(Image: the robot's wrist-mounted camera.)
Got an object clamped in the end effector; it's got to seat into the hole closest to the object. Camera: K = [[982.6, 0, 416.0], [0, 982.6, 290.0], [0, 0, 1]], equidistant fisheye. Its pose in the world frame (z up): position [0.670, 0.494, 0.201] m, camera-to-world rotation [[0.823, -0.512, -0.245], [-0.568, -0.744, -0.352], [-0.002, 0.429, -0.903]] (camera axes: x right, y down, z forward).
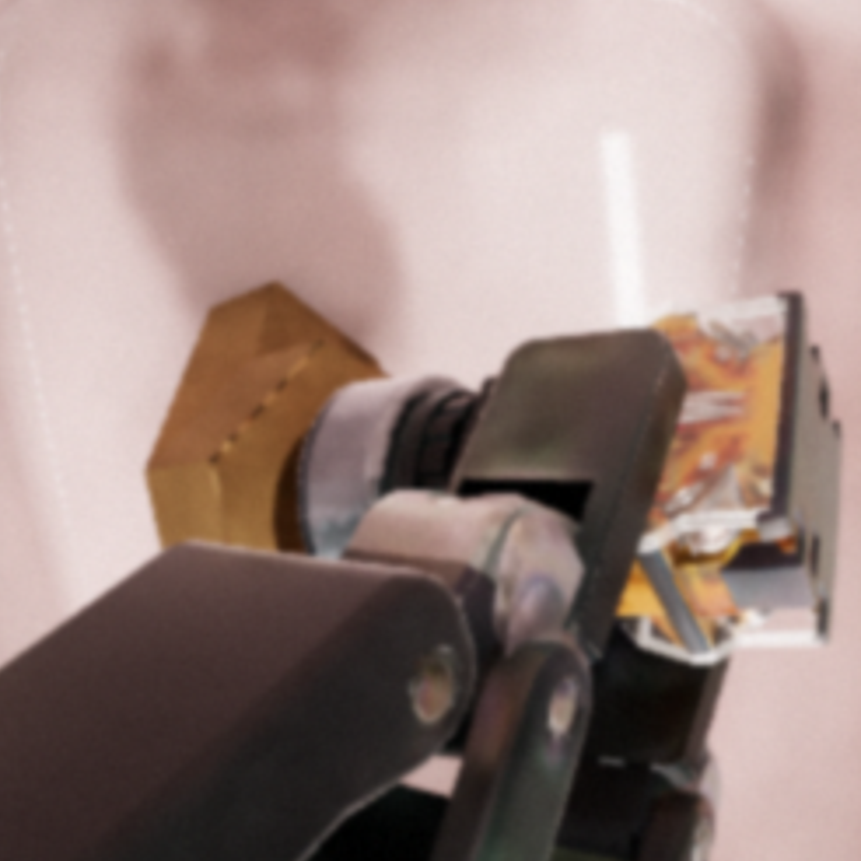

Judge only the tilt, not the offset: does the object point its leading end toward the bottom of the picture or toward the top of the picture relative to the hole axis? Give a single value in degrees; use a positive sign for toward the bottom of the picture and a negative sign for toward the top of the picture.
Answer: -3
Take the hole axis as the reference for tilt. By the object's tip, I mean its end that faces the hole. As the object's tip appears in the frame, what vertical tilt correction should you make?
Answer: Tip tilted down
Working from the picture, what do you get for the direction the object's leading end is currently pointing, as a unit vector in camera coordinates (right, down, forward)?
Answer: [-0.83, 0.15, 0.53]
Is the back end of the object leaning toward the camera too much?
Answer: No
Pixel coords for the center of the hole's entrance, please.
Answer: (362, 521)
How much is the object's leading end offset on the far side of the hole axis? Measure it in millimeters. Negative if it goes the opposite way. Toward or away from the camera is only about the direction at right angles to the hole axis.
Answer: -17.8
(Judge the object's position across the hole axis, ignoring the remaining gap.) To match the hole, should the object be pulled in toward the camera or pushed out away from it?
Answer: Pushed out
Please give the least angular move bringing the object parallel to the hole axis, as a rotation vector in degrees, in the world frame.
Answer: [-5, -6, 9]
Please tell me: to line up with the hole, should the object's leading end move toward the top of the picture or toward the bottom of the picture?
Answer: down
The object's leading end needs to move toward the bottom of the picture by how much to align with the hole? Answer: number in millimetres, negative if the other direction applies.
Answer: 3.7
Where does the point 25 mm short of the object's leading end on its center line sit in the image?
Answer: (510, 492)
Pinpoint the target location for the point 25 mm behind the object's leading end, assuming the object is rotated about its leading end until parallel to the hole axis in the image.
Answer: (488, 485)
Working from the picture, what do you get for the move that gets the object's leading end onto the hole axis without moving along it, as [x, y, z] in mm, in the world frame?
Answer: [5.1, -15.3, -8.4]
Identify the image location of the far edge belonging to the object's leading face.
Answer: (421, 493)
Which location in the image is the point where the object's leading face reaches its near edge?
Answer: (289, 504)
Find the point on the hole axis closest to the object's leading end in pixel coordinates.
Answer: (445, 514)
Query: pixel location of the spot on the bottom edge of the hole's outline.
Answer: (373, 631)
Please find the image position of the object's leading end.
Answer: (361, 498)
